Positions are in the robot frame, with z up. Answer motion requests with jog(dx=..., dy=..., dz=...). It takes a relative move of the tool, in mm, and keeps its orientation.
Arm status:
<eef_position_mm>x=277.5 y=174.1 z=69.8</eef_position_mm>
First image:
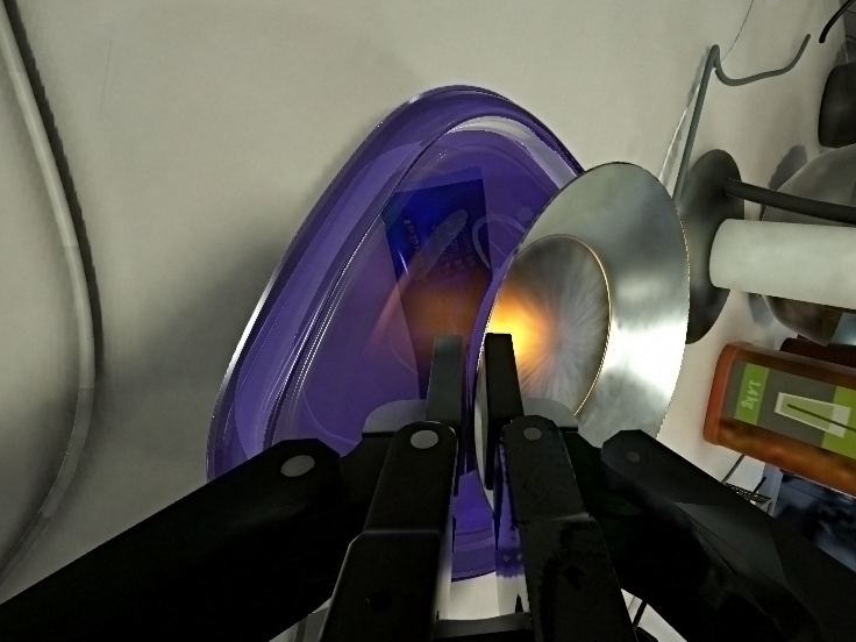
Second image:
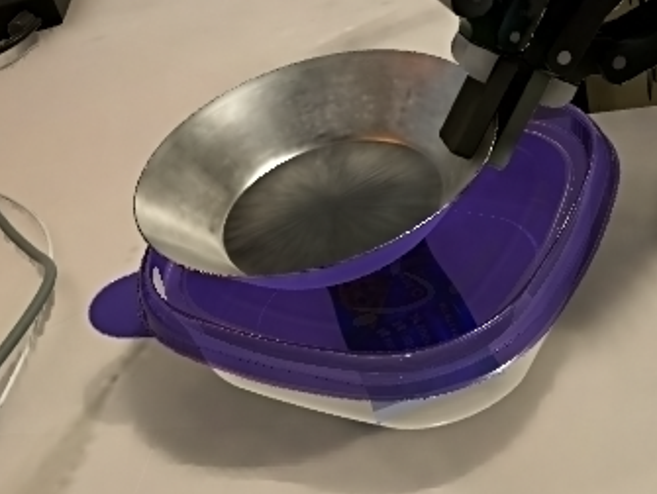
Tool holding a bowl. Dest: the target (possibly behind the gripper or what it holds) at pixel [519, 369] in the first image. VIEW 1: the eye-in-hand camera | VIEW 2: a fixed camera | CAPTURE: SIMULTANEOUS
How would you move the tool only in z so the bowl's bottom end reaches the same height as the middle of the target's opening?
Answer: jog(dx=0.0, dy=0.0, dz=-2.8)
